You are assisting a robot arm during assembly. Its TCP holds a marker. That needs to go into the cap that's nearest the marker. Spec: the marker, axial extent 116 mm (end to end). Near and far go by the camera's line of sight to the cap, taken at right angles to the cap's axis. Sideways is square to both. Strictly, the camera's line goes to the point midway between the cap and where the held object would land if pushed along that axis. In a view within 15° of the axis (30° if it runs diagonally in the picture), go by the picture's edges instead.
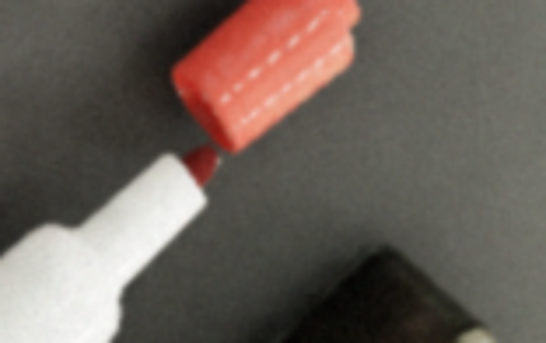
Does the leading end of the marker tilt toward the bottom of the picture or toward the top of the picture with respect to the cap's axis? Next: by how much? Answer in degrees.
2° up
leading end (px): (214, 151)
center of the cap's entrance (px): (202, 111)
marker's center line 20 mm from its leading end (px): (102, 255)
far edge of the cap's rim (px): (195, 118)
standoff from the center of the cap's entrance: 2.9 mm
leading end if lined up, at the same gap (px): (187, 124)
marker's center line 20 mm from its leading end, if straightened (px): (100, 251)
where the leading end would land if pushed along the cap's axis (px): (229, 138)
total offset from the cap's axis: 6.7 mm
